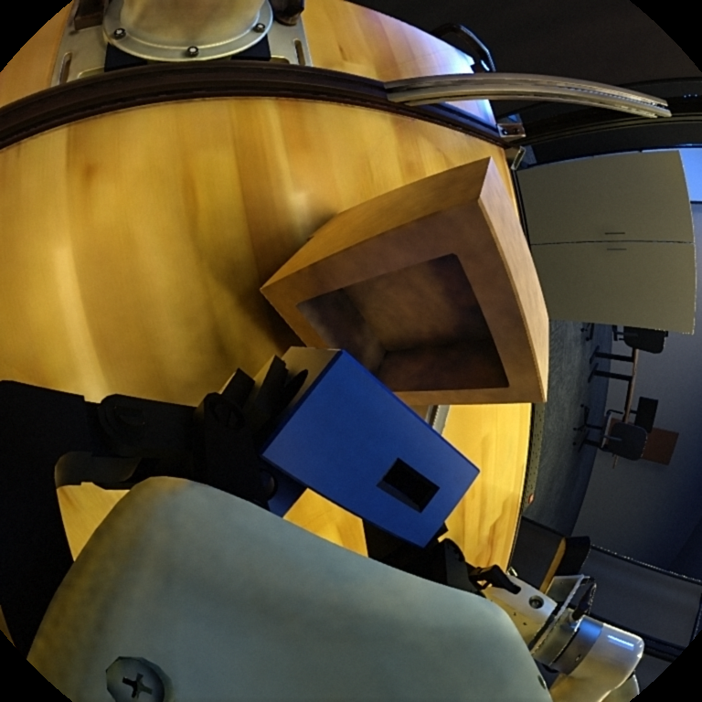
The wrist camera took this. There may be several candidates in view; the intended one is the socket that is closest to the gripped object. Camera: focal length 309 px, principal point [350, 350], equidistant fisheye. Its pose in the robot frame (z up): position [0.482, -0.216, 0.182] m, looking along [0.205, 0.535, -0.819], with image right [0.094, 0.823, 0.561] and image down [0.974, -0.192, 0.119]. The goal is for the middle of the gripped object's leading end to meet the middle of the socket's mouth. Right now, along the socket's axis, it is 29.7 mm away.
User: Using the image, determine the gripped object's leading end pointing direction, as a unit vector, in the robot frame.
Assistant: [-0.65, 0.75, 0.09]
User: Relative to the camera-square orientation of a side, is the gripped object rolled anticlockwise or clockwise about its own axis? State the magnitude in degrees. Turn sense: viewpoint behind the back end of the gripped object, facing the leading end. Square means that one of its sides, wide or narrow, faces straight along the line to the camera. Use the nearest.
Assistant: 24.4 deg clockwise
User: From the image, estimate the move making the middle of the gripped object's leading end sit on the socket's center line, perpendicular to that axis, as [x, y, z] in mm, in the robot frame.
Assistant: [-0.2, 0.2, 0.9]
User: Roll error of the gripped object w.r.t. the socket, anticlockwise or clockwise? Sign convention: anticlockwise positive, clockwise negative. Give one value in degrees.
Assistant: +15.6
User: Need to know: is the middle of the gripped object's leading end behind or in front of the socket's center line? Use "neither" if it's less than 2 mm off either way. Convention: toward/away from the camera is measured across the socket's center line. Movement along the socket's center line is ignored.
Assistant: neither
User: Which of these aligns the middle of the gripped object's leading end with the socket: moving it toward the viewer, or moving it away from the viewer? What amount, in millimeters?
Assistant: 0.7 mm toward
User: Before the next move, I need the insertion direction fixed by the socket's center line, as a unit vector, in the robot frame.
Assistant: [-0.54, 0.79, -0.30]
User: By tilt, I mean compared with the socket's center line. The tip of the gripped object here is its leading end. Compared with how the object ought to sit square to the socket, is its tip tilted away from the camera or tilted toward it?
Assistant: Toward it
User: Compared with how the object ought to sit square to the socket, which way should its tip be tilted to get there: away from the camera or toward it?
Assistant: Away from the camera
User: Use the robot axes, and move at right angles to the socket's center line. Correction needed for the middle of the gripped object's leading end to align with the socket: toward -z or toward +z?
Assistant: +z
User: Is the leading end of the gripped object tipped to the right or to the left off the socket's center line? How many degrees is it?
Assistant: 10.5 deg right
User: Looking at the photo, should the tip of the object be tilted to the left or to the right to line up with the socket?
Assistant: To the left.
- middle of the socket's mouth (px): [398, 343]
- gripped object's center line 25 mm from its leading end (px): [329, 450]
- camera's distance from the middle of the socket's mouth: 13.4 cm
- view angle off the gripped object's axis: 83.5 deg
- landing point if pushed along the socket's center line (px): [396, 343]
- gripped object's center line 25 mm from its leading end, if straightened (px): [341, 454]
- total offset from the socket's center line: 1.0 mm
